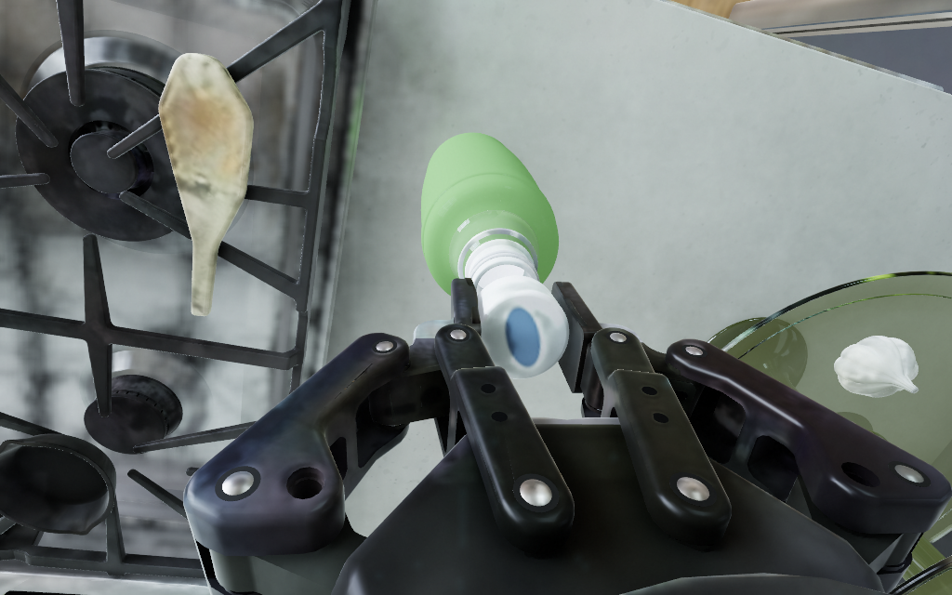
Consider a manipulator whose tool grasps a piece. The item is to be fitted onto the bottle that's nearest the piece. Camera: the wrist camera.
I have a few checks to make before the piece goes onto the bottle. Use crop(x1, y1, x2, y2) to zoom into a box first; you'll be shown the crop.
crop(400, 220, 570, 390)
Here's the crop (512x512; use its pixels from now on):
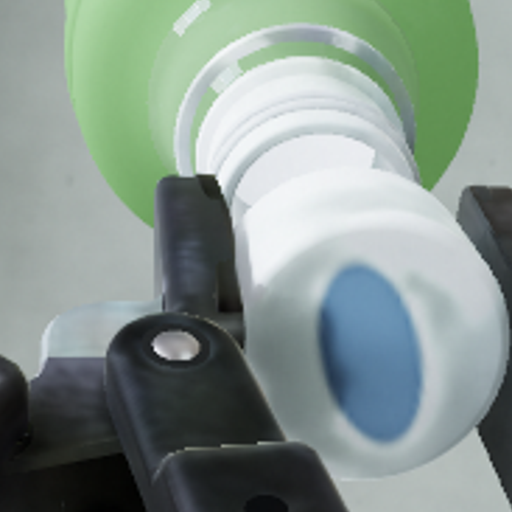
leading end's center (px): (343, 295)
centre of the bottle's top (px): (318, 217)
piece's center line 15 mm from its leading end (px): (367, 347)
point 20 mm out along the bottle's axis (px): (342, 292)
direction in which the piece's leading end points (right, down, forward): [-0.10, -0.32, 0.94]
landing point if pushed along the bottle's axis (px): (318, 216)
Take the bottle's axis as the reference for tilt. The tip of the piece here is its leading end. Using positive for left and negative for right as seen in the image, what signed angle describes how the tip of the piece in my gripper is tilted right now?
3.0°
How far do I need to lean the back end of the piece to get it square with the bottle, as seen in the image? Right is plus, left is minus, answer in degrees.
-3.0°
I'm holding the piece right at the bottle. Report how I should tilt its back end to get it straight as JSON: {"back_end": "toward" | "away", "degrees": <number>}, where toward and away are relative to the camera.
{"back_end": "away", "degrees": 6.5}
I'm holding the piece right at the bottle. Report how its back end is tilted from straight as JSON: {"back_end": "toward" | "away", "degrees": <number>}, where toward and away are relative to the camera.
{"back_end": "toward", "degrees": 6.5}
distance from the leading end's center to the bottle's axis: 0.2 mm
